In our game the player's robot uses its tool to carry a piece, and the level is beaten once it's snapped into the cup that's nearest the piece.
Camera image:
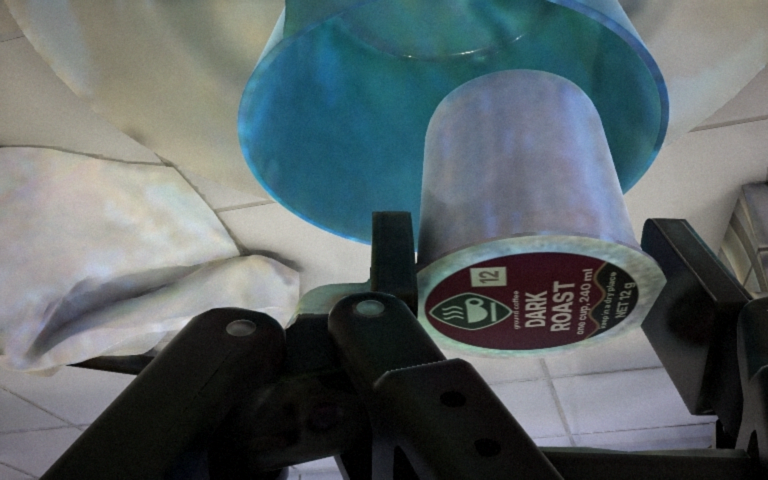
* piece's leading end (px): (510, 120)
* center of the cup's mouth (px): (449, 147)
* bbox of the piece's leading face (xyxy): [429, 64, 591, 168]
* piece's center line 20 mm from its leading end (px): (518, 195)
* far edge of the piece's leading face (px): (510, 168)
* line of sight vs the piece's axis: 51°
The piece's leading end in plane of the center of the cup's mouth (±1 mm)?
yes
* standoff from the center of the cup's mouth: 0.8 mm
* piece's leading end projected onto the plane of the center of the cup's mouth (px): (510, 118)
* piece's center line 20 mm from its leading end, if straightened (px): (516, 195)
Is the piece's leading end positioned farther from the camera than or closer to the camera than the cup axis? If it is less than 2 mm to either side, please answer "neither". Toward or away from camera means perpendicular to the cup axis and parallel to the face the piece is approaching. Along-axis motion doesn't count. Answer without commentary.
closer
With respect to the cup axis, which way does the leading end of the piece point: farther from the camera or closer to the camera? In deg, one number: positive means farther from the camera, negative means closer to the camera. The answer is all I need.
1
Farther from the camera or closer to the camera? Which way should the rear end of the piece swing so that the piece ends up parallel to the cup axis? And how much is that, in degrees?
1° farther
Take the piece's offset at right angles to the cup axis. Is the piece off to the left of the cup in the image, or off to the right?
It's off to the right.
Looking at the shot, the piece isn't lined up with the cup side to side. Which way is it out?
Right
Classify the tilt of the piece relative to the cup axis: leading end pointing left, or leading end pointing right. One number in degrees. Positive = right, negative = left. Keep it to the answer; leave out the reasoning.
-1
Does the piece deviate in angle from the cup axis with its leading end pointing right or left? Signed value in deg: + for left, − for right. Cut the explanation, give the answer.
1
